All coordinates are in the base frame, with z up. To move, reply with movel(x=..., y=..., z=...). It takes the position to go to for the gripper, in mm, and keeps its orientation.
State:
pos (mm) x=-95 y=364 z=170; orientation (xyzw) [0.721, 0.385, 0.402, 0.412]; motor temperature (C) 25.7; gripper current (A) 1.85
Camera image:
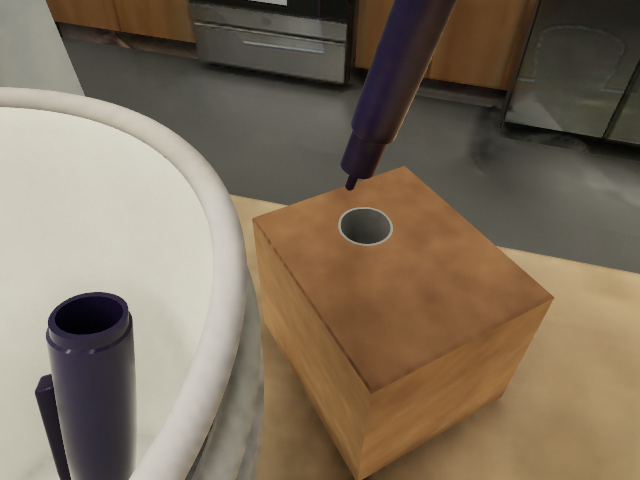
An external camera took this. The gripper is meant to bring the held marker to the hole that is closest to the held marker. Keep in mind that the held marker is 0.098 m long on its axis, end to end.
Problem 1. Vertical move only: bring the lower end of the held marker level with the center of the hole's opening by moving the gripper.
movel(x=-95, y=364, z=158)
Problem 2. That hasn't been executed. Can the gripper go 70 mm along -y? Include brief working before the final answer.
Now at x=-95 y=364 z=170
Move by x=0 y=-70 z=0
x: -95 + 0 = -95
y: 364 - 70 = 294
z: 170 + 0 = 170
Answer: movel(x=-95, y=294, z=170)
